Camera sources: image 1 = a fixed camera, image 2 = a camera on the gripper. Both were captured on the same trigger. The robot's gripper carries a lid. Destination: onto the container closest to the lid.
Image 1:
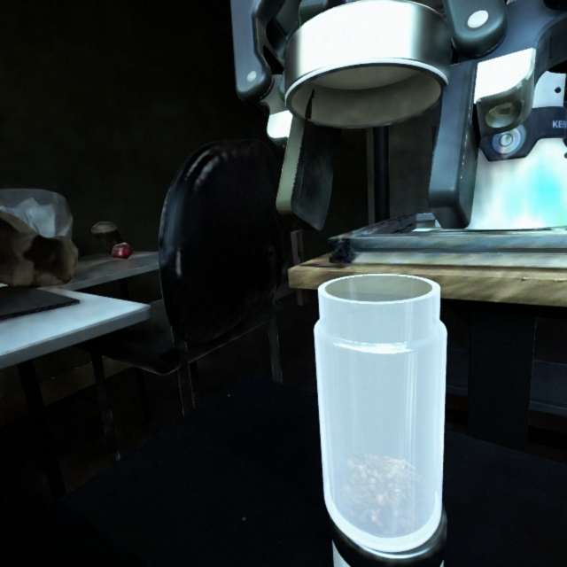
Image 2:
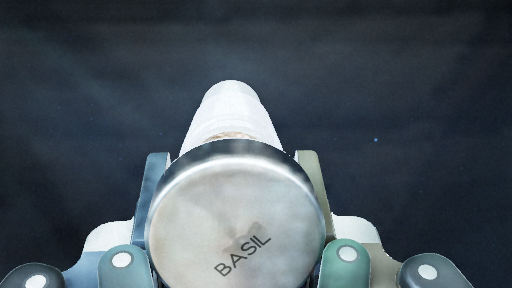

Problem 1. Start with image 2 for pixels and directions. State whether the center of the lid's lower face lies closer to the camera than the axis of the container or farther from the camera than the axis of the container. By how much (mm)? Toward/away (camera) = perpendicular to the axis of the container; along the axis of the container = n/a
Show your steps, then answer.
Image 2: leading end at [234, 213], container at [232, 175]
Image 1: leading end at [362, 102], container at [376, 286]
Let g be the gap along the axis, d the offset away from image 2's camera, and s the offset to the right in image 2
s ≈ 0.5 mm
In image 2 it looks 10.0 mm out along the axis: 0.3 g + 0.96 d = 10.0
In image 1 it looks 51.5 mm out along the axis: 0.97 g + 0.23 d + 0.08 s = 51.5
Solving: g = 54.6 mm, d = -6.7 mm
=> Closer, 6.7 mm
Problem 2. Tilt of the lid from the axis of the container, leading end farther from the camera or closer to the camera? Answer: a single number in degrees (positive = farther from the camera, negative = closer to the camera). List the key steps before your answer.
If it were straight, the lid would be seen about 21° from end-on
It's seen about 30° from end-on
Its rear end leans 30 - 21 = 9° farther from the camera, so its leading end points closer to the camera
=> -9
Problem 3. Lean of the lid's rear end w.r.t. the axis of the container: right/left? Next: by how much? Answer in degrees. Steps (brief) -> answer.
Leading end at [234, 213]
10 mm back along its center line: [235, 234]
If it were straight, that would be at [235, 228]
The difference has a component of 0.3 px right
At about 4.05 px/mm, that's 0.3 / 4.05 = 0.1 mm
Its rear end leans asin(0.1 / 10) = 1° that way, so its leading end points left
=> Right, 1°
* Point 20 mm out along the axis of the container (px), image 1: [375, 224]
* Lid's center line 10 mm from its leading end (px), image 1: [363, 65]
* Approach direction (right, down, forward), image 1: [0.08, 0.97, 0.22]
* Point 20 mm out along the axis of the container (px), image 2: [232, 193]
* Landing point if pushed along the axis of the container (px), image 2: [233, 159]
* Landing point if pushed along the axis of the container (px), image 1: [367, 290]
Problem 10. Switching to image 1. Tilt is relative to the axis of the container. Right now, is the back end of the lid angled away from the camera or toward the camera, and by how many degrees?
Away from the camera, 9 degrees
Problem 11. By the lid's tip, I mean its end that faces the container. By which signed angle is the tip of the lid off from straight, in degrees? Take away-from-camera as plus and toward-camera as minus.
-9°
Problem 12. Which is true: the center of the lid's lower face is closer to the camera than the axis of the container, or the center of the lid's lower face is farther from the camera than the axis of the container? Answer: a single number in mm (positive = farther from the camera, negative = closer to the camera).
-5.7
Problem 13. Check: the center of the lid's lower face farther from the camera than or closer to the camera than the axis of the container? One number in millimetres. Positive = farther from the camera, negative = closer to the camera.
-5.7
